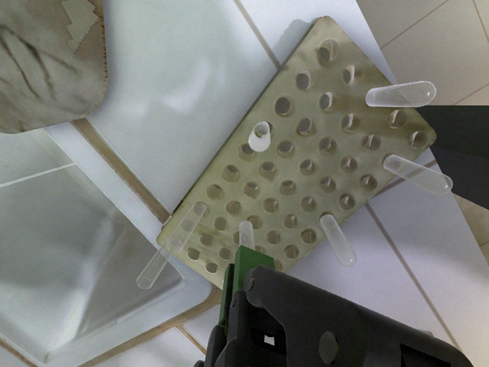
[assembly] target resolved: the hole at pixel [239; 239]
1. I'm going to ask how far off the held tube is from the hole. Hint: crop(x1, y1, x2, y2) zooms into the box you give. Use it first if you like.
crop(210, 180, 310, 280)
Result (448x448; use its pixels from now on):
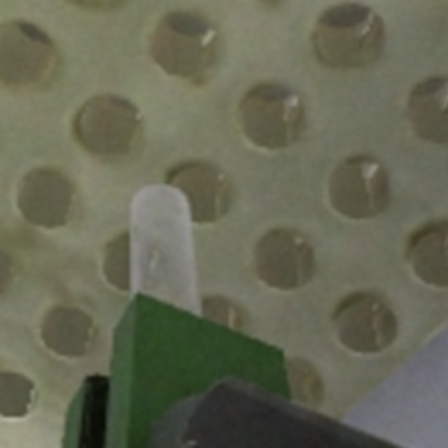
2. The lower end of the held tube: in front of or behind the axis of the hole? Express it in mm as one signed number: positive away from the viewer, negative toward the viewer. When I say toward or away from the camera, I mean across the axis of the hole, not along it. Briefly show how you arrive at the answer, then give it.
Leading end at (159, 208), hole at (132, 266)
Gap along the axis ≈ 1.3 mm
Pushed straight in, it lands at (160, 205)
Its miss has a component of 65.5 px toward the viewer
Scale that way ≈ 4.45 px/mm
Offset = 65.5 / 4.45 = 14.7 mm
Answer: -14.7
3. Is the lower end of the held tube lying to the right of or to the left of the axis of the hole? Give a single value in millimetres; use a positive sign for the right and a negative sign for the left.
3.0
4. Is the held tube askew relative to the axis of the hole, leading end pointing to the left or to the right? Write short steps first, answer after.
Leading end at (159, 208)
20 mm back along its center line: (163, 270)
If it were straight, that would be at (149, 269)
The difference has a component of 14.4 px to the right
At about 5.88 px/mm, that's 14.4 / 5.88 = 2.4 mm
Its rear end leans asin(2.4 / 20) = 7° that way, so its leading end points to the left
Answer: left
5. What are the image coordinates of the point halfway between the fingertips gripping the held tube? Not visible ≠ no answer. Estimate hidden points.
(170, 385)
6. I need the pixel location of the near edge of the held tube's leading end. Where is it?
(164, 182)
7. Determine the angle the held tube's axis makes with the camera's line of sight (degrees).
31°
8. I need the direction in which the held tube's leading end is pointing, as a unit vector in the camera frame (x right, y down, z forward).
[-0.03, -0.35, 0.94]
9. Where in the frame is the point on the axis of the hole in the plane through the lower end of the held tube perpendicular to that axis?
(131, 270)
